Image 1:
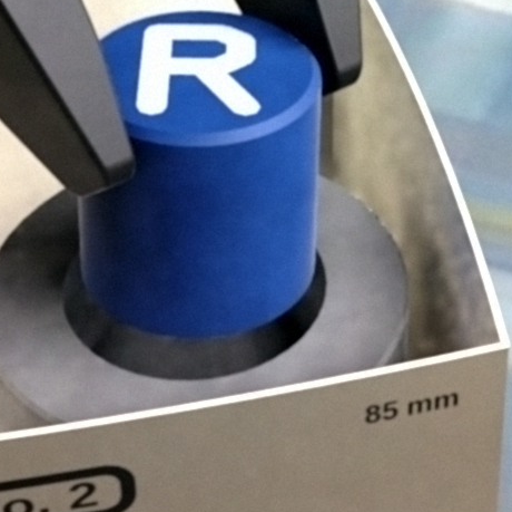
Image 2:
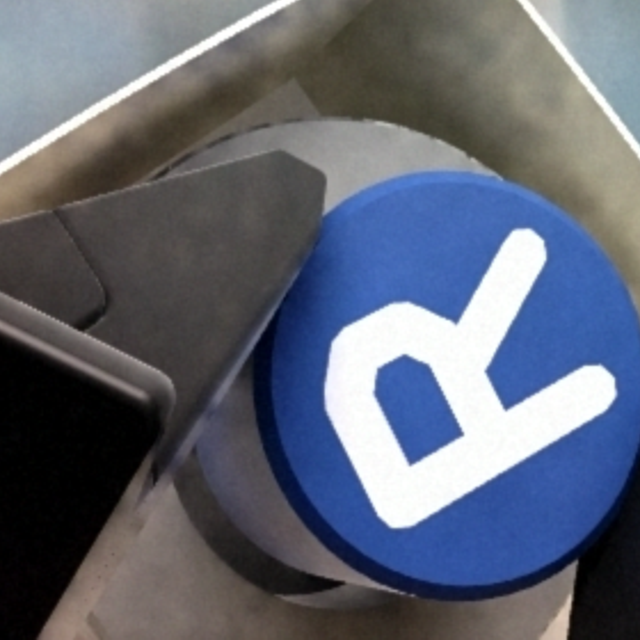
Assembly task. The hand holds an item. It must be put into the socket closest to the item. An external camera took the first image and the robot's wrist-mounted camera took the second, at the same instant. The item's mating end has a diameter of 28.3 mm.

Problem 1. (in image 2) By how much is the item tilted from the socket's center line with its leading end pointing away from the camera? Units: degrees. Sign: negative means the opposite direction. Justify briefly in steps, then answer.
Leading end at [356, 404]
20 mm back along its center line: [424, 387]
If it were straight, that would be at [440, 388]
The difference has a component of 16.0 px towards the camera
At about 13.06 px/mm, that's 16.0 / 13.06 = 1.2 mm
Its tail end leans asin(1.2 / 20) = 3° that way, so its leading end points away from the camera
So: 3
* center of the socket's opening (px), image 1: [195, 284]
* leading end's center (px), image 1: [198, 266]
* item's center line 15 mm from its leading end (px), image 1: [198, 166]
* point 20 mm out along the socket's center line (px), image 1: [189, 155]
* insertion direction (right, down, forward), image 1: [0.00, 0.87, 0.50]
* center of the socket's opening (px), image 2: [349, 410]
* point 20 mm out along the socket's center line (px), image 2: [430, 397]
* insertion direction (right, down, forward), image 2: [-0.39, 0.25, 0.89]
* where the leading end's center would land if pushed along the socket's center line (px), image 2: [347, 405]
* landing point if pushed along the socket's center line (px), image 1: [199, 283]
